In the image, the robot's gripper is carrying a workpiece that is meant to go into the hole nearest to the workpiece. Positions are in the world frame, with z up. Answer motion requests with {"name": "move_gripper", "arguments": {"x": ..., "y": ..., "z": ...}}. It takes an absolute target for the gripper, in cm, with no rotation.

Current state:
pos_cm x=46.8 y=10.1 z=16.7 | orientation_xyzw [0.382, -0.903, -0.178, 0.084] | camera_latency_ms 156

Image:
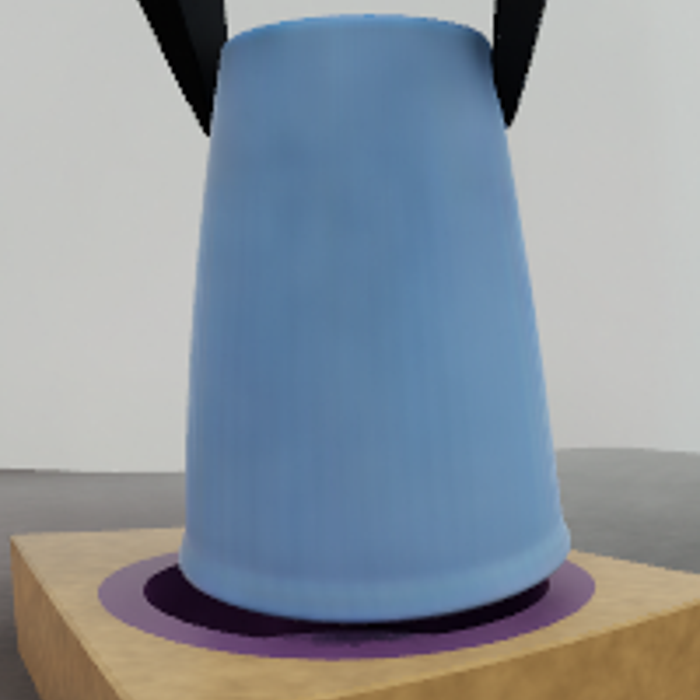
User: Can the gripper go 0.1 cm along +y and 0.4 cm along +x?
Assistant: {"name": "move_gripper", "arguments": {"x": 47.2, "y": 10.2, "z": 16.7}}
